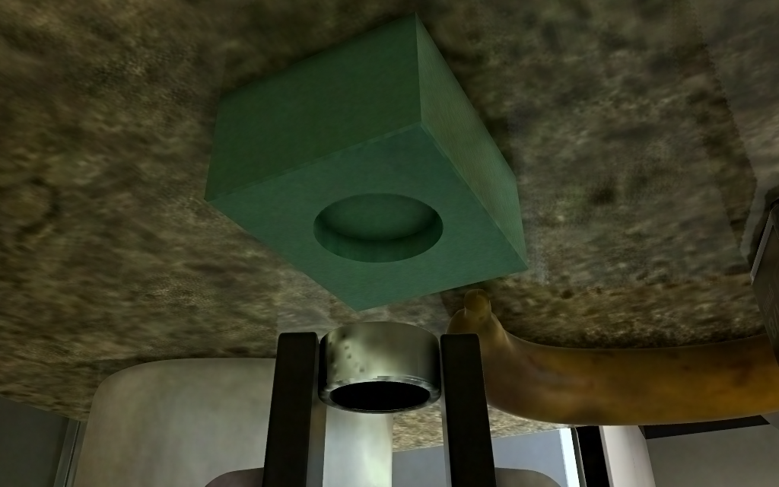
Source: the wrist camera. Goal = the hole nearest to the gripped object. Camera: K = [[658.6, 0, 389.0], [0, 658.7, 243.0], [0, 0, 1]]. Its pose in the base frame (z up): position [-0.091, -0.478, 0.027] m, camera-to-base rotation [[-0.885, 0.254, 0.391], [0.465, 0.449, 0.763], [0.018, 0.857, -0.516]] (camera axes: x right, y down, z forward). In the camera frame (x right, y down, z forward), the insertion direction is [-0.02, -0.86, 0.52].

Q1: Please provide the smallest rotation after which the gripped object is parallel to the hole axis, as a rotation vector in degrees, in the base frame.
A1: [1, -1, 0]

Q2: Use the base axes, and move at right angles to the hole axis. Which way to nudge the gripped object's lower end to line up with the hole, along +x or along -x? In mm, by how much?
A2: +x, 2.1 mm

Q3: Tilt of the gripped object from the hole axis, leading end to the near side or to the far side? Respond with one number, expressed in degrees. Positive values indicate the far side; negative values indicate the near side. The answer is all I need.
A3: -1

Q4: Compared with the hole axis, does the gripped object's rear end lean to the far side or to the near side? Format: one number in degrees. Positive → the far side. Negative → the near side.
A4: 1

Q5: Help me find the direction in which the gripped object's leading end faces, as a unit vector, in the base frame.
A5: [-0.01, -0.02, -1.00]

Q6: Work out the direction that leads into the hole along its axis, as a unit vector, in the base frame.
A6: [0.00, 0.00, -1.00]

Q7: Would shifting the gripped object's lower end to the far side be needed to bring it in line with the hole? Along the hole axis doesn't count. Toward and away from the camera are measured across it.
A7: Yes

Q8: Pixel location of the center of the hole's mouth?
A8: (378, 230)

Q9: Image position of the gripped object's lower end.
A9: (379, 344)

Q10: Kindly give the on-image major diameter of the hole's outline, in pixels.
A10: 130 px

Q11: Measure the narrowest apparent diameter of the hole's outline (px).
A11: 70 px

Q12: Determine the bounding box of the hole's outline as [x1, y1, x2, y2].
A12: [313, 193, 443, 262]

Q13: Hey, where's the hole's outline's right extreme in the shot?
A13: (443, 230)

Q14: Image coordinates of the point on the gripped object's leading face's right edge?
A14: (438, 343)

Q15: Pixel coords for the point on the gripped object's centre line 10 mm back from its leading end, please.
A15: (379, 392)

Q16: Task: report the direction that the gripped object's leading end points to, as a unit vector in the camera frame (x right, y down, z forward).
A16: [-0.01, -0.87, 0.50]

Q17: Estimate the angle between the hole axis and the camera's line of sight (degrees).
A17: 58°

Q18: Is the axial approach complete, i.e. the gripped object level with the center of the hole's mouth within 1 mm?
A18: No

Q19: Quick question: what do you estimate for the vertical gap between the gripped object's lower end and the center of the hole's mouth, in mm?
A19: 29.7 mm

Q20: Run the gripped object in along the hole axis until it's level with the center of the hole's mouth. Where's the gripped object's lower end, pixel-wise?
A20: (378, 220)

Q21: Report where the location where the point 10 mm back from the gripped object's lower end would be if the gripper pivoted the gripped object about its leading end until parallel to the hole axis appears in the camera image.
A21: (379, 392)
